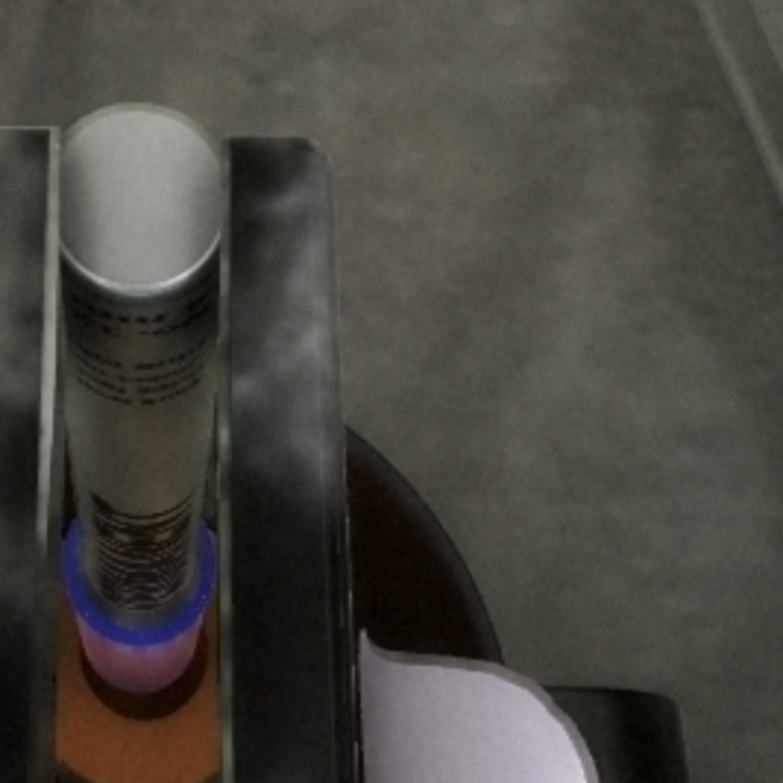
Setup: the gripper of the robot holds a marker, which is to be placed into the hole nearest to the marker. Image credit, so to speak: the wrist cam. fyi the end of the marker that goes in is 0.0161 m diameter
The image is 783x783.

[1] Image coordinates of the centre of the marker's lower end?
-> (139, 627)

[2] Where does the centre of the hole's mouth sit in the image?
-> (143, 645)

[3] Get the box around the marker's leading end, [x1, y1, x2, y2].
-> [80, 563, 197, 693]

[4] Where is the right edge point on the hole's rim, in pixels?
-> (208, 645)

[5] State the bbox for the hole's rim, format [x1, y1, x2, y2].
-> [78, 574, 208, 720]

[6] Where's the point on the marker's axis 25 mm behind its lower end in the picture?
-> (139, 594)

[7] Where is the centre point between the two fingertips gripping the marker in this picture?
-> (138, 206)

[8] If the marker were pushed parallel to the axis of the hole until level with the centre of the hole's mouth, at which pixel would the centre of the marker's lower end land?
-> (139, 629)

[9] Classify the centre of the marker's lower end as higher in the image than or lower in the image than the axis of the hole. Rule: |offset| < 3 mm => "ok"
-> ok

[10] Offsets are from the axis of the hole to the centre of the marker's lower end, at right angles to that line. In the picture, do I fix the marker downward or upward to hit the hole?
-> Fix it downward in the picture.
